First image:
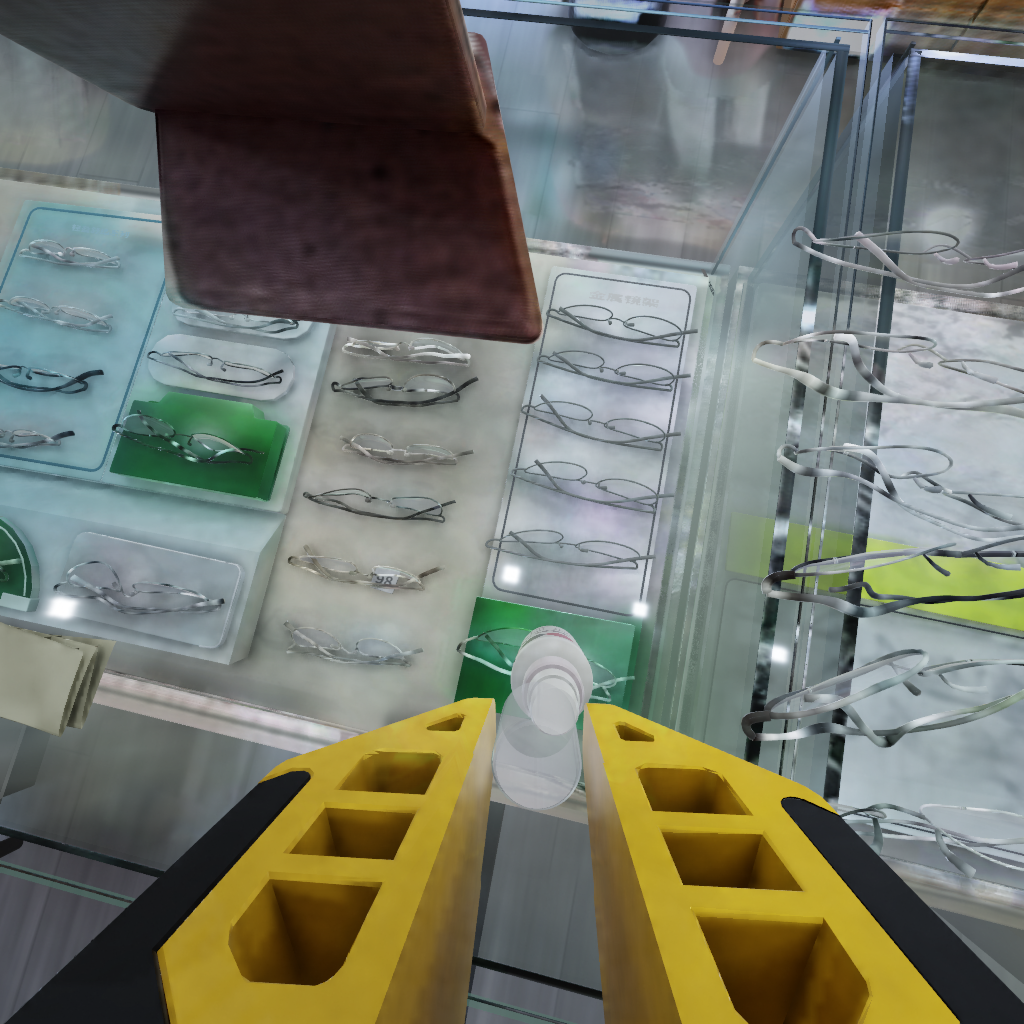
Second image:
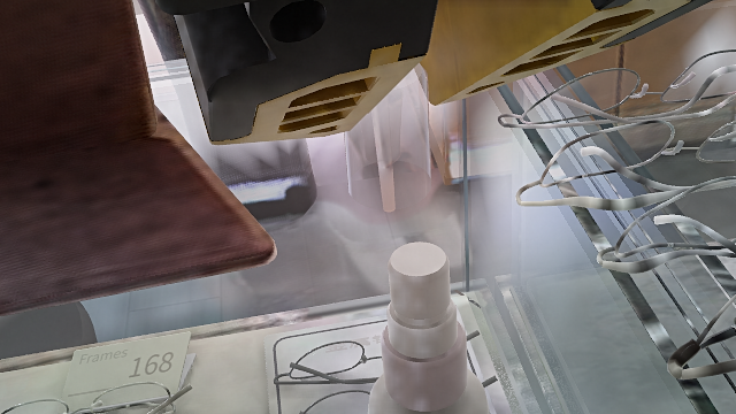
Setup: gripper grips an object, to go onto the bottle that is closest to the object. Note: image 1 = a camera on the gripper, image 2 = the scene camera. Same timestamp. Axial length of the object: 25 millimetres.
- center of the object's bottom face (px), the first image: [537, 719]
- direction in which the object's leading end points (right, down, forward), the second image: [0.06, 0.79, 0.61]
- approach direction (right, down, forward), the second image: [0.08, 0.82, 0.56]
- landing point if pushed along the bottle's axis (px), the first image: [538, 701]

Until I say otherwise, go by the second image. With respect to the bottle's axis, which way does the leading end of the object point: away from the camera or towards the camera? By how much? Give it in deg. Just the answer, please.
away, 4°

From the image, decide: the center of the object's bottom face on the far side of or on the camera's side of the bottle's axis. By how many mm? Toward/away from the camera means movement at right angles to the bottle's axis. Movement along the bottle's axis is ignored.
far side, 0.8 mm

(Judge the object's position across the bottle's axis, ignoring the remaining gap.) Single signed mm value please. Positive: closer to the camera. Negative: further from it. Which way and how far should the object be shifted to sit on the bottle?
0.8

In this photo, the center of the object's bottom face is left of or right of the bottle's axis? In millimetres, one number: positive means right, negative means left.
-4.6

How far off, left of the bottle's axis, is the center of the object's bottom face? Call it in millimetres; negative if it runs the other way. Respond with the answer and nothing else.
4.6
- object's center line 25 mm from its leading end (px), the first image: [536, 766]
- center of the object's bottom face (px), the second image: [389, 184]
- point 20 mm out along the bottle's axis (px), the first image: [556, 733]
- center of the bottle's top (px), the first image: [554, 711]
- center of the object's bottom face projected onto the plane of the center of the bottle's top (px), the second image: [395, 257]
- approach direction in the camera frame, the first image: [0.06, 0.16, 0.99]
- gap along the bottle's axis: 18.2 mm
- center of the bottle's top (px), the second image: [418, 258]
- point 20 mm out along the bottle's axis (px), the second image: [412, 177]

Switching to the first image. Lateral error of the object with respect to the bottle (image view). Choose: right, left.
Left

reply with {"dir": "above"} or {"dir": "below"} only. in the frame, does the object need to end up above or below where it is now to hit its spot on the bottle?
{"dir": "below"}

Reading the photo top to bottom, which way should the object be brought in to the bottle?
Toward the bottom
